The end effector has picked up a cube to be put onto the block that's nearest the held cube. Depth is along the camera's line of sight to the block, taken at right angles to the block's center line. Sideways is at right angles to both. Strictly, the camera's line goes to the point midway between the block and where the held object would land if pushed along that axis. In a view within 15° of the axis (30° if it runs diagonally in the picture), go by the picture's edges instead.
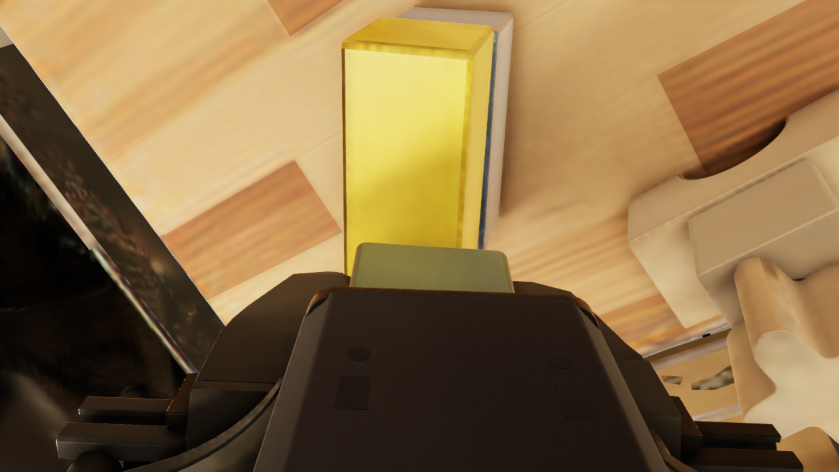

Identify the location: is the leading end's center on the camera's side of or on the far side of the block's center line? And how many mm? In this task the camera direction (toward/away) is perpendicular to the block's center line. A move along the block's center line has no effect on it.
10.7 mm to the far side
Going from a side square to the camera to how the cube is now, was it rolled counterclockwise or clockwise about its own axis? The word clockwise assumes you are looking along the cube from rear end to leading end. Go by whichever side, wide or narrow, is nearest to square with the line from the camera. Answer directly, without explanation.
clockwise
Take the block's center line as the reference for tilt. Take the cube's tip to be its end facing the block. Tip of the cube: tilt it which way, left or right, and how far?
13° to the right
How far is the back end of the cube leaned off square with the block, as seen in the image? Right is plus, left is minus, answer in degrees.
13°
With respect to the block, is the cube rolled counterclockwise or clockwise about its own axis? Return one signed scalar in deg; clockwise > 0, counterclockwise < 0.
2
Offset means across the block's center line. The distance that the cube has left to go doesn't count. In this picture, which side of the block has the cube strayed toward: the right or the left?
It has strayed toward the right.
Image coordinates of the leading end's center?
[426, 306]
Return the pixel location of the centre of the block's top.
[401, 182]
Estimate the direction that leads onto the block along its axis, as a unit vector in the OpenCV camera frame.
[0.25, -0.43, 0.87]
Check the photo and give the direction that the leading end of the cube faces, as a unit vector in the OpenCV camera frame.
[0.01, -0.46, 0.89]
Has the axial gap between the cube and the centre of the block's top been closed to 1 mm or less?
no
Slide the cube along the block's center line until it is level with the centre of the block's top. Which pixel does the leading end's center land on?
[449, 258]
